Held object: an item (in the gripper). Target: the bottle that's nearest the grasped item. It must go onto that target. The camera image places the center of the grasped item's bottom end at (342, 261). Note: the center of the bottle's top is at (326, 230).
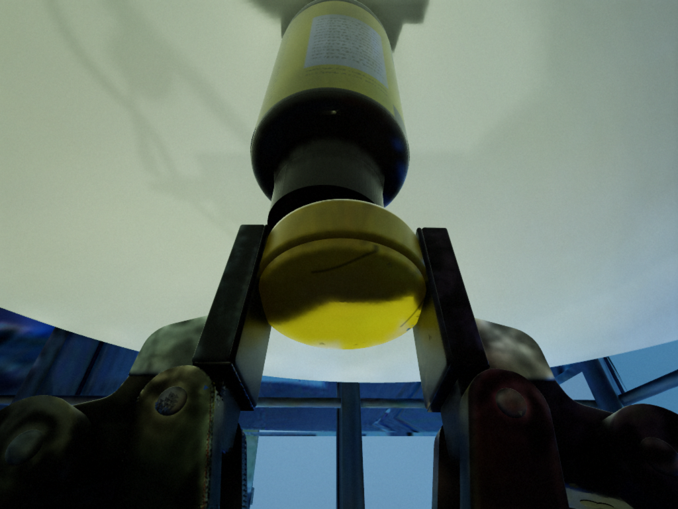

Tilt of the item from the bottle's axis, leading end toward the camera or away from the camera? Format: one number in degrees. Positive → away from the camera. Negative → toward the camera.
7

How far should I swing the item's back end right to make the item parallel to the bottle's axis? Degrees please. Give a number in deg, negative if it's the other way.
0

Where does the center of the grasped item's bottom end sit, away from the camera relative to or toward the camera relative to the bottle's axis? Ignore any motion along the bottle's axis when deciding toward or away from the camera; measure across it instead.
Away

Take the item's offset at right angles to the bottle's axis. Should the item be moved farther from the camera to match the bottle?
No

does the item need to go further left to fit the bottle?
yes

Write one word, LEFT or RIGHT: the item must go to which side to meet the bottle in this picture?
LEFT
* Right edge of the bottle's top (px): (385, 232)
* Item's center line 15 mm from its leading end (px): (341, 309)
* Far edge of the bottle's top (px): (326, 265)
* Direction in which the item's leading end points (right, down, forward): [0.02, -0.71, 0.70]
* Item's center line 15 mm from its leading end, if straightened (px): (341, 313)
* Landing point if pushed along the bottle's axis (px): (342, 236)
